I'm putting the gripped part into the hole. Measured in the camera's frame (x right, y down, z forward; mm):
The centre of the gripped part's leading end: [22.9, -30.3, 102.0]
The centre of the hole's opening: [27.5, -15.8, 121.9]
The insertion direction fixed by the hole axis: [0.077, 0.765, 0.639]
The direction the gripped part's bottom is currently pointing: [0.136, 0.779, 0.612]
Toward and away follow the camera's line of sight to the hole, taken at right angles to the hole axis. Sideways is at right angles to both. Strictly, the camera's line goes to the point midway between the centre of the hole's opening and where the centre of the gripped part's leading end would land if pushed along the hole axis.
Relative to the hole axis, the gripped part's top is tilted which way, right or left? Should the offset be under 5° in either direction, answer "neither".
neither
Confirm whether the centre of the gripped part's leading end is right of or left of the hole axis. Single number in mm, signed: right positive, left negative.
-1
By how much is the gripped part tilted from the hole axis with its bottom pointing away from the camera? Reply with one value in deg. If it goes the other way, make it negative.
-1
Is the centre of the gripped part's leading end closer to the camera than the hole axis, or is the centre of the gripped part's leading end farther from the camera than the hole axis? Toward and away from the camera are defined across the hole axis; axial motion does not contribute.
closer
